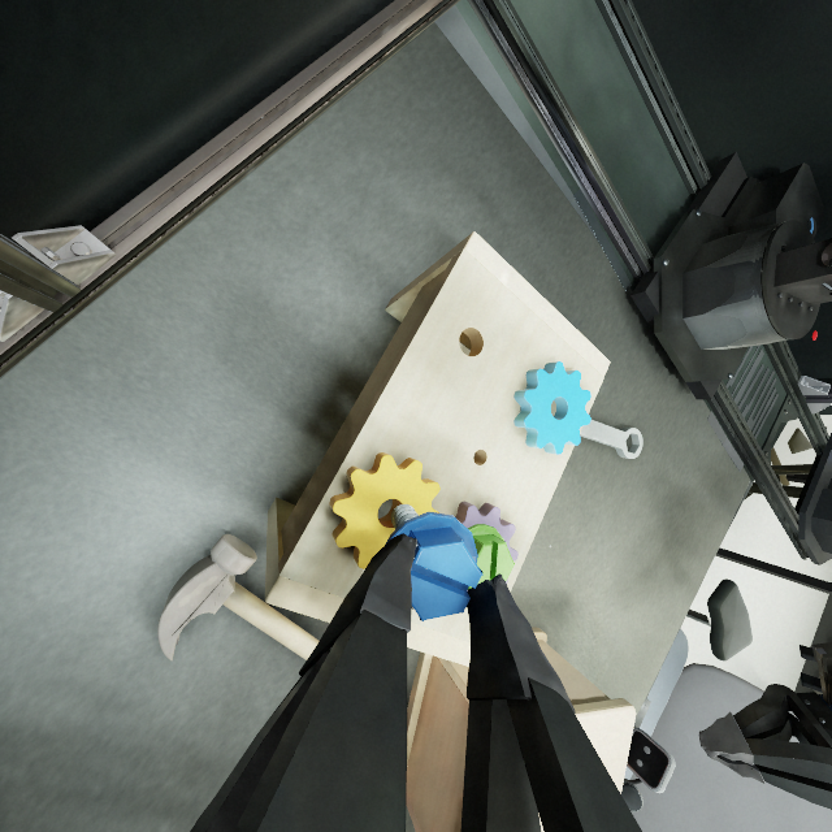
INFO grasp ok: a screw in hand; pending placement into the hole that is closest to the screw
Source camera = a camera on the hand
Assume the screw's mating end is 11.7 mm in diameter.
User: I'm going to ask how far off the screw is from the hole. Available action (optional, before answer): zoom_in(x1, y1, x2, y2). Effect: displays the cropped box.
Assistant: zoom_in(340, 470, 470, 600)
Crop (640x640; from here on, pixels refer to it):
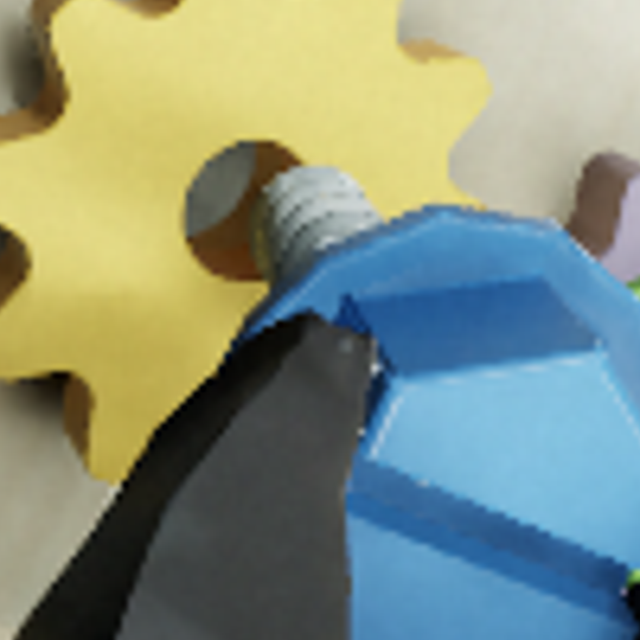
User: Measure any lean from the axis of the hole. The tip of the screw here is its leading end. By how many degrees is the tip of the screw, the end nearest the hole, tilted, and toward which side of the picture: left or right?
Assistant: 9° to the right
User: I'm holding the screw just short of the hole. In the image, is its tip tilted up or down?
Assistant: Up
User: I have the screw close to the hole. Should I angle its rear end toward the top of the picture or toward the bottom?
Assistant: Top
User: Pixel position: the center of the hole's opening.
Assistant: x=250, y=210
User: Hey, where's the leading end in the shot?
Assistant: x=302, y=221
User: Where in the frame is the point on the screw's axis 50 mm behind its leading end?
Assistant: x=466, y=491
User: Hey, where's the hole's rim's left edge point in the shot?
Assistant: x=182, y=219
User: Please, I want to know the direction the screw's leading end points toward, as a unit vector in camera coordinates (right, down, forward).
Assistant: [-0.26, -0.08, 0.96]
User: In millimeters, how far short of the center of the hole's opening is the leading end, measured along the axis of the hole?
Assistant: 2 mm
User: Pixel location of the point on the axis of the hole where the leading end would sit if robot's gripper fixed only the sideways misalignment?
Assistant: x=256, y=215
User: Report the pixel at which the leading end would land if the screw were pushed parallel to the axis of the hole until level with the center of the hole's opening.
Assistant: x=296, y=216
